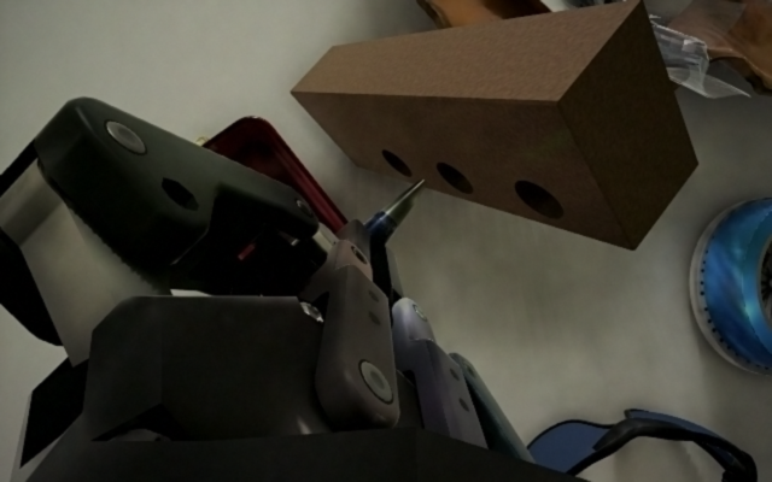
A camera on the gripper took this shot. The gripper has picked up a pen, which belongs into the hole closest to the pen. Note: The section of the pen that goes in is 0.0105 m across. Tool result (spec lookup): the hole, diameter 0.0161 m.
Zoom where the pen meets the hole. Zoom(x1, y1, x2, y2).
zoom(330, 120, 480, 270)
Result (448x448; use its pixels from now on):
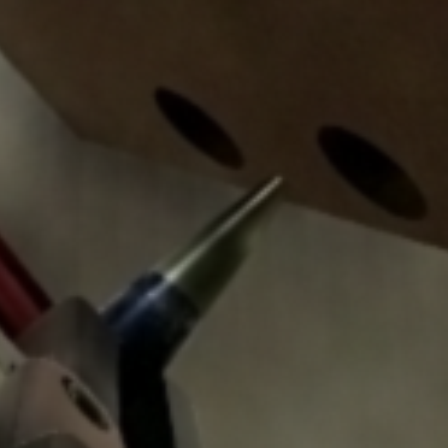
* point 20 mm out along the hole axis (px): [263, 303]
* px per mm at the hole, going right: 8.6
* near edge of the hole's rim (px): [388, 156]
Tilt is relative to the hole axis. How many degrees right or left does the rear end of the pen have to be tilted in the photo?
3° right.
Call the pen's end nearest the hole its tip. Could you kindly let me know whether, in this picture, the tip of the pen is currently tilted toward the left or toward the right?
The tip is tilted toward the right.
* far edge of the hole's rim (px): [356, 189]
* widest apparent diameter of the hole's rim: 138 px
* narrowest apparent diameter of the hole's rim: 46 px
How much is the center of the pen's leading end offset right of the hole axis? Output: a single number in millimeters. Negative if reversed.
-7.2
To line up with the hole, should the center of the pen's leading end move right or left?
right
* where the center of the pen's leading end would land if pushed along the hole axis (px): [319, 139]
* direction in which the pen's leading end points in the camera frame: [0.67, -0.72, 0.20]
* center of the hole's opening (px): [371, 173]
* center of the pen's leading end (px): [283, 181]
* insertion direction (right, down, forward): [0.64, -0.76, 0.15]
